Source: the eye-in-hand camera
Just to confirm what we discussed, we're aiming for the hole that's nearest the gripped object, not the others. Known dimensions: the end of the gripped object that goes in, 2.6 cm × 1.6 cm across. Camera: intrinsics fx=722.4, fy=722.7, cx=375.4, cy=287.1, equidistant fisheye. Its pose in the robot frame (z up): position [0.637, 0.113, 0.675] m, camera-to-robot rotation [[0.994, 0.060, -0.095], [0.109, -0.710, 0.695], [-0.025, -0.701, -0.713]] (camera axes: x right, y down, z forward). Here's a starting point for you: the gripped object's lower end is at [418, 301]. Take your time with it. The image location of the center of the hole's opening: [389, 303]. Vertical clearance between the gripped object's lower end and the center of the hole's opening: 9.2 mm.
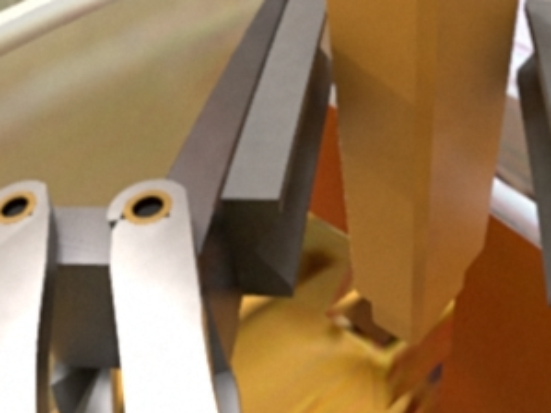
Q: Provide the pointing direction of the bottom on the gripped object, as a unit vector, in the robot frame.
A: [-0.02, 0.23, -0.97]

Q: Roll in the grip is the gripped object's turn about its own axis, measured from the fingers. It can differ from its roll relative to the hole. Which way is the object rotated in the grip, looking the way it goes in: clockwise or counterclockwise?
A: clockwise

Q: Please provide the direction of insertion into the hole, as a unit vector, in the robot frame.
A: [0.00, 0.00, -1.00]

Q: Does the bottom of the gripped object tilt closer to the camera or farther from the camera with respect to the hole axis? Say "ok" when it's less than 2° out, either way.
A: Farther

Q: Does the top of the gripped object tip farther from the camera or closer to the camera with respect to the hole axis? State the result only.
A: Closer

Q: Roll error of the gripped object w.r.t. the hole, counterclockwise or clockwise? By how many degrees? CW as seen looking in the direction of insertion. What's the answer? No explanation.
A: Counterclockwise, 7°

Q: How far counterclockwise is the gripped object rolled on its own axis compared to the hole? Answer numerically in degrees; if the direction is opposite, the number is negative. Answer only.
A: +7

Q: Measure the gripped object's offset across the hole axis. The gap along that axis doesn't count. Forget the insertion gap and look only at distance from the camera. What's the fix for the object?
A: Move it away from the camera.

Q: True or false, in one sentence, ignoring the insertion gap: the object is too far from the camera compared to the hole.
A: False, it is not too far from the camera.

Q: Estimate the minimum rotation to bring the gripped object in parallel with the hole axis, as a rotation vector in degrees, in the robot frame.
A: [-13, -1, 0]

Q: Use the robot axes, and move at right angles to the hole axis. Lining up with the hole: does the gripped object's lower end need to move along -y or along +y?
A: +y
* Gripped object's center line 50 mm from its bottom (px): [422, 192]
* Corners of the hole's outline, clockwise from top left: [338, 313], [398, 267], [439, 293], [379, 342]
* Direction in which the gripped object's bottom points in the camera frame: [0.03, 0.52, 0.85]
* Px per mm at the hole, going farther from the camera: 2.4
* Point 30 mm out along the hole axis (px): [388, 228]
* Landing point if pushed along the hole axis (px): [417, 322]
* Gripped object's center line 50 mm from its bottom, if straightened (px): [421, 159]
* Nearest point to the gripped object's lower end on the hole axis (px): [389, 282]
